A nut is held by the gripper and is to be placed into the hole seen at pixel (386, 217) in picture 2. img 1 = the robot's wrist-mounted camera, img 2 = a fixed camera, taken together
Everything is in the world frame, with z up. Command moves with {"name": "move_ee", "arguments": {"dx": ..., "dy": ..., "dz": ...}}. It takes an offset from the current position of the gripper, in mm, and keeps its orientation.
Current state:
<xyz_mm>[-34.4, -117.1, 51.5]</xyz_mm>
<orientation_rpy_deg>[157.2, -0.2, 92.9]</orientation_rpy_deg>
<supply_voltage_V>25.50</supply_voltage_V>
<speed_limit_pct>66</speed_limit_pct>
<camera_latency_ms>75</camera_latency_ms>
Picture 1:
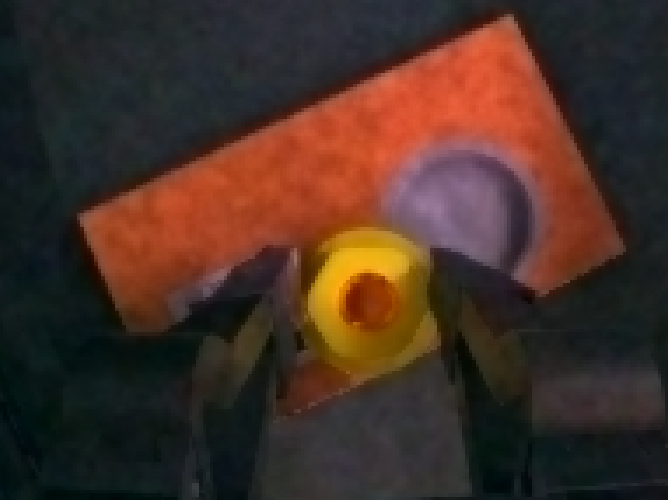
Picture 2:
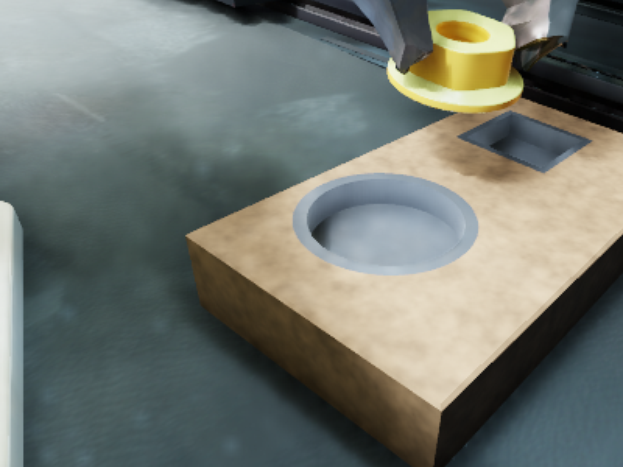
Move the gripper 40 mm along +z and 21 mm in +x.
{"name": "move_ee", "arguments": {"dx": 21.0, "dy": 0.0, "dz": 40.0}}
